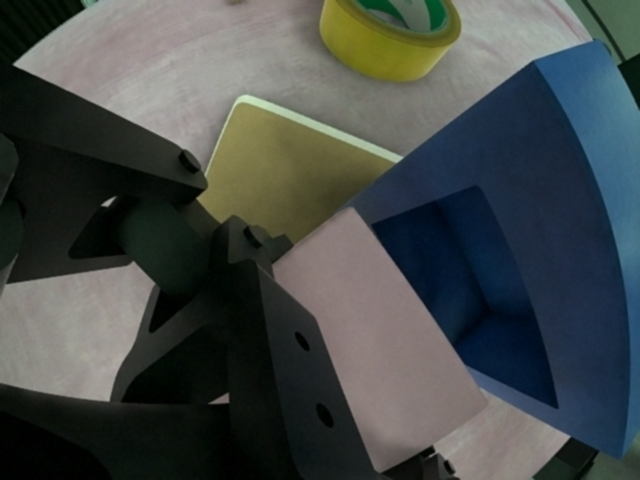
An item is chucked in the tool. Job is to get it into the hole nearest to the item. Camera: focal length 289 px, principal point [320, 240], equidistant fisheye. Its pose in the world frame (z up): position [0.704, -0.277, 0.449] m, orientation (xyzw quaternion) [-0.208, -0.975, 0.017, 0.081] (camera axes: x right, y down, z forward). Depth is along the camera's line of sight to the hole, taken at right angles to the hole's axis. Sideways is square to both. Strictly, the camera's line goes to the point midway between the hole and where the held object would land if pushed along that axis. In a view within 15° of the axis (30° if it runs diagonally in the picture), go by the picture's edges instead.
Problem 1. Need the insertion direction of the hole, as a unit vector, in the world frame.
[-0.99, -0.14, 0.00]
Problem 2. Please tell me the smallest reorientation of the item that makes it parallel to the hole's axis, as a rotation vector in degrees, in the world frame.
[2, -13, -5]
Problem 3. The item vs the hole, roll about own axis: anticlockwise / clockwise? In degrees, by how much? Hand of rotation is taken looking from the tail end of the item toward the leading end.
clockwise, 1 degree
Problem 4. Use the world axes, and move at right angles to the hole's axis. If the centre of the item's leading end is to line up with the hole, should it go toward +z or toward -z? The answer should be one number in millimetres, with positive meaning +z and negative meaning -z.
9.4
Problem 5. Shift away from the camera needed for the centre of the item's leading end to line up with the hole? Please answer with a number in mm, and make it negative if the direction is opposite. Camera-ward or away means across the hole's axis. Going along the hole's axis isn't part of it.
-3.3
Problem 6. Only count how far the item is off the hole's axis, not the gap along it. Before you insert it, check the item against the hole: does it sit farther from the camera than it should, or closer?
Farther
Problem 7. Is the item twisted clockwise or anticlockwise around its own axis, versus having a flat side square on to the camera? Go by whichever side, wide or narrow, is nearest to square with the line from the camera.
clockwise
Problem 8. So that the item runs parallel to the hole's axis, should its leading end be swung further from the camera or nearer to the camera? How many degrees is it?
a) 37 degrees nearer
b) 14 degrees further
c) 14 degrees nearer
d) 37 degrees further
b
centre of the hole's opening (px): [457, 305]
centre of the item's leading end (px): [403, 291]
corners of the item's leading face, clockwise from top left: [338, 211], [351, 204], [491, 406], [423, 327]
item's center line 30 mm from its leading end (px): [332, 342]
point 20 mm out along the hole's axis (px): [412, 342]
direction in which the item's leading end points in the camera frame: [0.79, -0.61, -0.06]
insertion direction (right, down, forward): [0.83, -0.53, 0.16]
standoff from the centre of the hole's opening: 11.1 mm
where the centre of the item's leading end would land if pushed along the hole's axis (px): [427, 273]
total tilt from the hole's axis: 14 degrees
